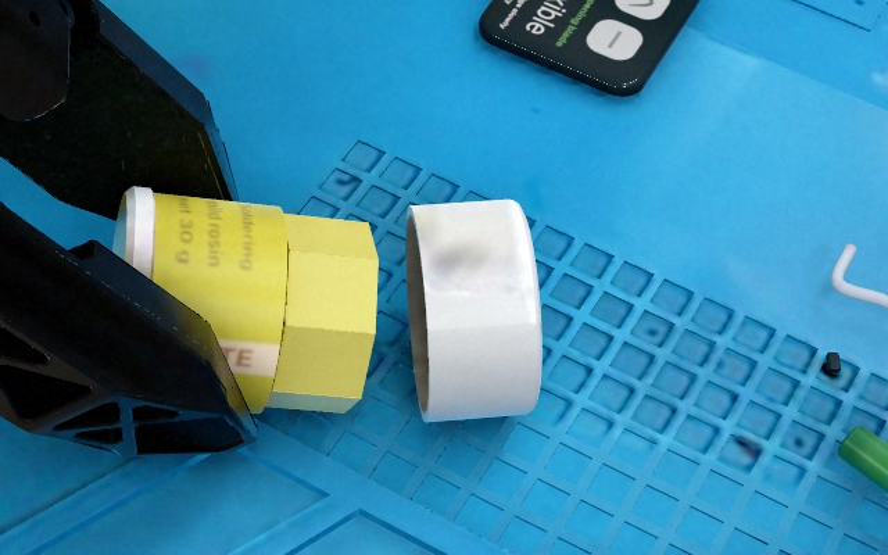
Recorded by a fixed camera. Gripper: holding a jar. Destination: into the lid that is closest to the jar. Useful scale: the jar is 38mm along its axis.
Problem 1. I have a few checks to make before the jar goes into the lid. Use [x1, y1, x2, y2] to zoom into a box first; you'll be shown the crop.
[120, 120, 500, 500]
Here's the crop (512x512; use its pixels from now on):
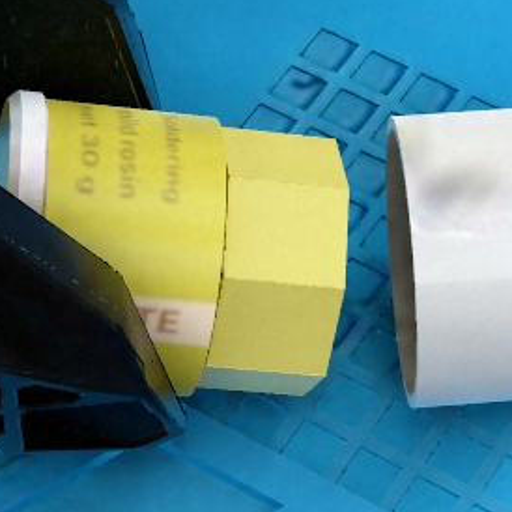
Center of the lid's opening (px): (400, 262)
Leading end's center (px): (319, 268)
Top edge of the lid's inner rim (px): (391, 127)
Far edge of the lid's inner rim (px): (390, 263)
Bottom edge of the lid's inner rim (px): (410, 397)
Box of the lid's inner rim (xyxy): [386, 127, 416, 395]
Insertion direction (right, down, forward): [0.99, -0.07, 0.10]
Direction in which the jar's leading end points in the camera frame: [0.96, 0.10, 0.24]
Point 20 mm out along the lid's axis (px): (231, 274)
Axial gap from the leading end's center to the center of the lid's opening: 9.6 mm
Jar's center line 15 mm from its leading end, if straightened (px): (192, 277)
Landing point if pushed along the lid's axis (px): (400, 262)
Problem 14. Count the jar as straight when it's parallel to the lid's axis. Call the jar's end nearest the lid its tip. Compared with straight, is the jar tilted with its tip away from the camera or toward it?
It's tilted with its tip away from the camera.
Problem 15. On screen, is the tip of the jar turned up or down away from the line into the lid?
down
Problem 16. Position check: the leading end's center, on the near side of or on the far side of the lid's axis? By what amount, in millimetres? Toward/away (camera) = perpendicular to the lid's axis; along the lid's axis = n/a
Can't tell exactly from this view: somewhere between 8.0 mm to the near side and 4.0 mm to the far side. I'd look again from closer, or from another side.
